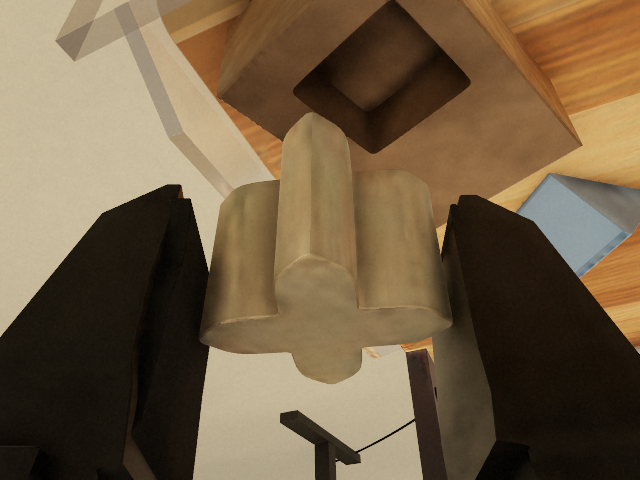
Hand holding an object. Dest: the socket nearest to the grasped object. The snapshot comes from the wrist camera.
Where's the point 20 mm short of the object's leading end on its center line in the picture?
(322, 303)
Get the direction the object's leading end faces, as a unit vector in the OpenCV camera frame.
[0.00, -0.78, 0.63]
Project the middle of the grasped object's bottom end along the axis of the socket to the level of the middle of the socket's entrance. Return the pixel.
(317, 87)
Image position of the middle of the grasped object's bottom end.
(321, 196)
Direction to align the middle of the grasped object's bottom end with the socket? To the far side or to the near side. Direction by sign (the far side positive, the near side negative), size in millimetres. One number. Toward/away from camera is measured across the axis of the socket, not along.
+1.8
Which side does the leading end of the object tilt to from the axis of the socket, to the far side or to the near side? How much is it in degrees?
Far side, 1°
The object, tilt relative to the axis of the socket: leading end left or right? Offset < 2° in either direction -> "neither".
neither
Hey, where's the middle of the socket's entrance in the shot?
(381, 87)
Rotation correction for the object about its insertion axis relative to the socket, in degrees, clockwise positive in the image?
+6
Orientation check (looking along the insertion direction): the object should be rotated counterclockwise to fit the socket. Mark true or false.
False
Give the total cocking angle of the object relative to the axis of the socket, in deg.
2°
